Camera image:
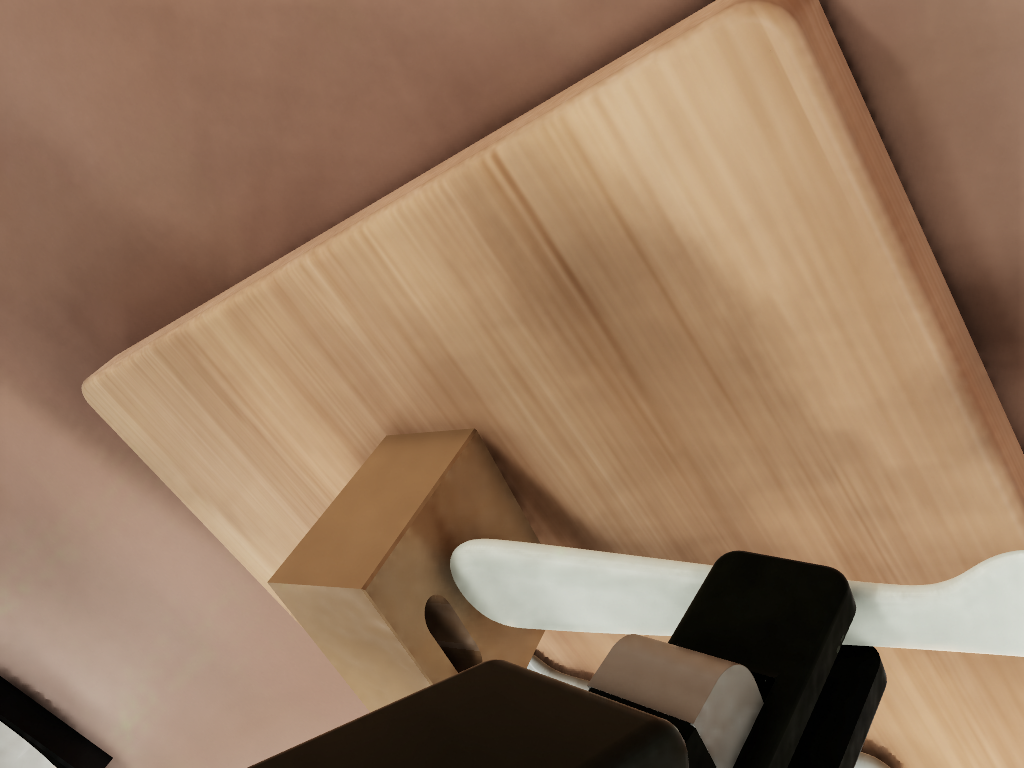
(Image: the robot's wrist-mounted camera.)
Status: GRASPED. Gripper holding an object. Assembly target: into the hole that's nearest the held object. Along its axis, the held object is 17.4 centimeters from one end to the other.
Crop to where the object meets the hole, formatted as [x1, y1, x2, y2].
[350, 398, 720, 768]
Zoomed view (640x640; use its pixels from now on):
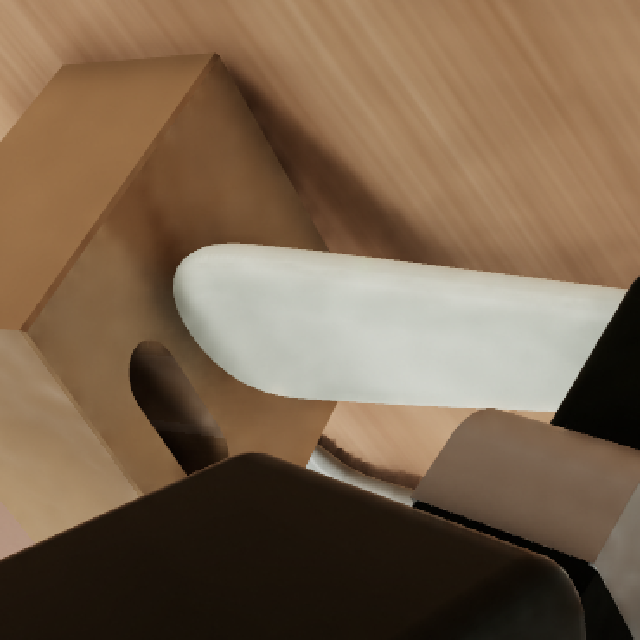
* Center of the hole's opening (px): [181, 417]
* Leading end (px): [189, 316]
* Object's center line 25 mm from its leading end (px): [354, 330]
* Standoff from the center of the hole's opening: 0.3 mm
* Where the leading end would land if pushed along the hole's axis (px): [188, 316]
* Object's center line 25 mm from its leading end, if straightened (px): [357, 325]
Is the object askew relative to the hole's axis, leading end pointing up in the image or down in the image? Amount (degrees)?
1° up
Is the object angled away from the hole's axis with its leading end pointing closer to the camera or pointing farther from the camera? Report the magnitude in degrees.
1° farther
